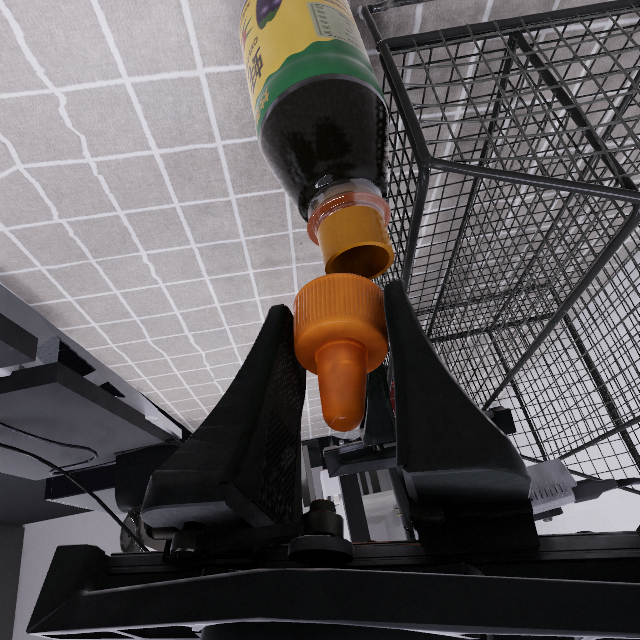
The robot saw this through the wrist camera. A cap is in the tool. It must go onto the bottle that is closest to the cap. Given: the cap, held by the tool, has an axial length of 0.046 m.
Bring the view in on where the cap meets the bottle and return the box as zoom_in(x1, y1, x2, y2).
zoom_in(180, 200, 460, 480)
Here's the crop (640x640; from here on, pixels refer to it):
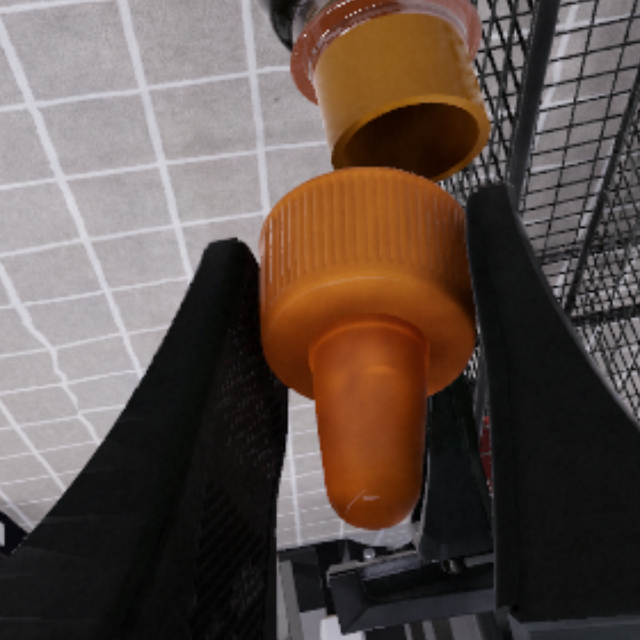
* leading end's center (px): (365, 245)
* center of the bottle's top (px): (411, 146)
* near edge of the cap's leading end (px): (346, 165)
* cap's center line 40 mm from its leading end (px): (374, 475)
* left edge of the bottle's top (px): (332, 167)
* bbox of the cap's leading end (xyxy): [258, 164, 471, 316]
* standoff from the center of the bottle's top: 14.6 mm
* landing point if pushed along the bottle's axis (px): (346, 165)
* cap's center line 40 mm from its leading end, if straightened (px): (425, 505)

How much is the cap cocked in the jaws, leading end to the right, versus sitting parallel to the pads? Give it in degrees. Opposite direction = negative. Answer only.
-3

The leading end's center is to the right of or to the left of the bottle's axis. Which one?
left

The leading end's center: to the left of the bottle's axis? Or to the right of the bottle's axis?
left

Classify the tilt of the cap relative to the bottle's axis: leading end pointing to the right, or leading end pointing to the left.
right

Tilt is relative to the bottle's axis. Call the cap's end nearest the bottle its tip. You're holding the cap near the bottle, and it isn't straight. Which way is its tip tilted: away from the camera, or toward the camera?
away

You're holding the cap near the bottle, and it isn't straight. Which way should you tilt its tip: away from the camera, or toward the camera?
toward
